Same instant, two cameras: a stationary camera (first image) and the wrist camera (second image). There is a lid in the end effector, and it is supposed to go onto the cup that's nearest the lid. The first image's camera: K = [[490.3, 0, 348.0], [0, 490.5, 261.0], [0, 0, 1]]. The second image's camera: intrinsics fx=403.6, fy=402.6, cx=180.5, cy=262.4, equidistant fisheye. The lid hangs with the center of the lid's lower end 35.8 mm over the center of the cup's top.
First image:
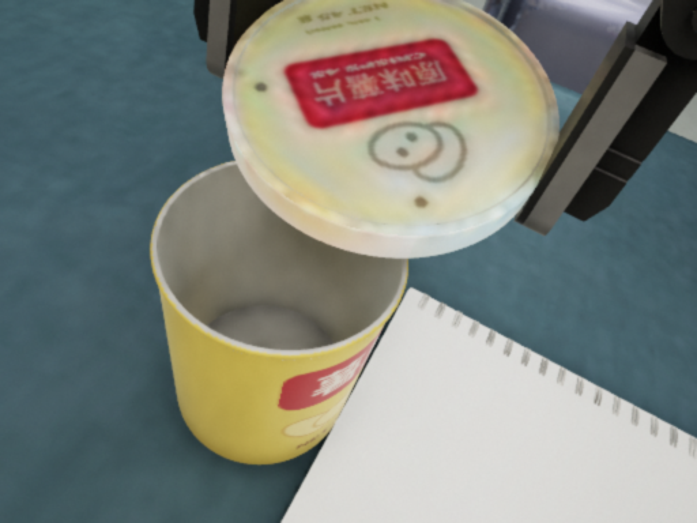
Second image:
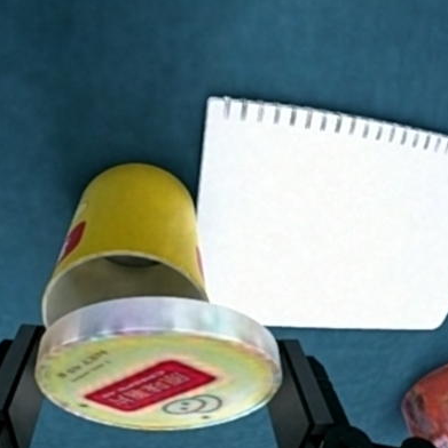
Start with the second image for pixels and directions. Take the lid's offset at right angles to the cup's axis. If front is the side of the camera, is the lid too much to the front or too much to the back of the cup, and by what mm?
Too much to the front, 16.9 mm.
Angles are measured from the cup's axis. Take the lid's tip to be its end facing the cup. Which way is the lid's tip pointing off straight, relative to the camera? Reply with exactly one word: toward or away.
toward
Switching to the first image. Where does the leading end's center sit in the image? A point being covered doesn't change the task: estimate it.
[387, 118]
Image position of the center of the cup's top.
[286, 241]
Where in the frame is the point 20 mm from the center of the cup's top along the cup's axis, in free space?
[295, 185]
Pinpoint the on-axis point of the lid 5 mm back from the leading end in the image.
[391, 102]
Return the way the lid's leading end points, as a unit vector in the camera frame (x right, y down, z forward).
[-0.09, 0.44, 0.89]
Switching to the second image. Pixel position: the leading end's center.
[158, 366]
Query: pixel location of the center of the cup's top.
[126, 322]
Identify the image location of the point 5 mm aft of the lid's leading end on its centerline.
[158, 381]
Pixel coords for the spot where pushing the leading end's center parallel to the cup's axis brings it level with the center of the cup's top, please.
[158, 291]
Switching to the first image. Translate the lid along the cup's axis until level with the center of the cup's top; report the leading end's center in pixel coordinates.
[354, 224]
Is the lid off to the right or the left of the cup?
It's off to the right.
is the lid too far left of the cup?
no
